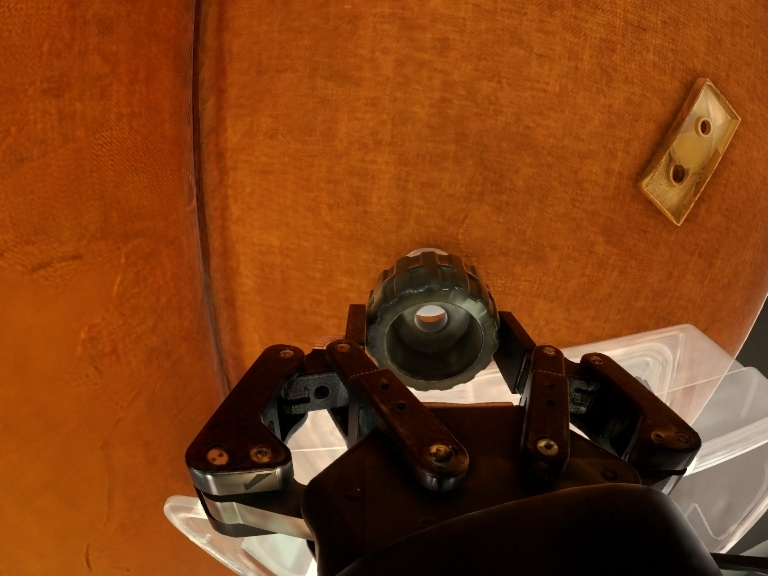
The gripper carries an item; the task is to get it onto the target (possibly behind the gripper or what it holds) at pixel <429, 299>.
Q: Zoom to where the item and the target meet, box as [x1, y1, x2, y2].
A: [350, 210, 550, 410]
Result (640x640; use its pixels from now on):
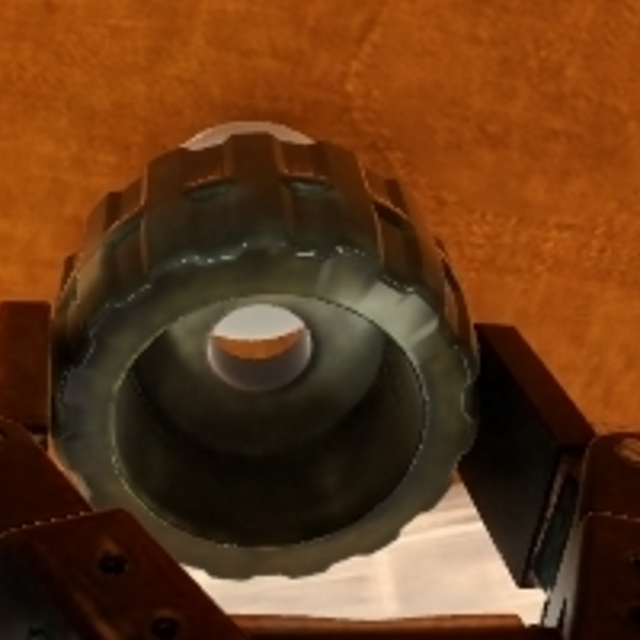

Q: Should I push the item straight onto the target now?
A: No. Shift the item 2.3 mm towards the camera. Then guide it straight on.

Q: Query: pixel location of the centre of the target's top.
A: (254, 285)

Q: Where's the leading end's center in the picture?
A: (256, 314)

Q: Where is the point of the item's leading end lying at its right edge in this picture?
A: (452, 296)

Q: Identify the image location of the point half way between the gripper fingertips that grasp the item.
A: (247, 364)

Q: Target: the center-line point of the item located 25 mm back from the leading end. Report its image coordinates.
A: (265, 411)

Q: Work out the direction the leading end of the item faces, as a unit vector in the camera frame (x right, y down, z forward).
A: [0.05, -0.47, 0.88]

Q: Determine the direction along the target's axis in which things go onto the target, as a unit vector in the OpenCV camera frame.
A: [0.07, -0.48, 0.88]

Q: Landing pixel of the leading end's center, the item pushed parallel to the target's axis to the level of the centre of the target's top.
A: (254, 298)
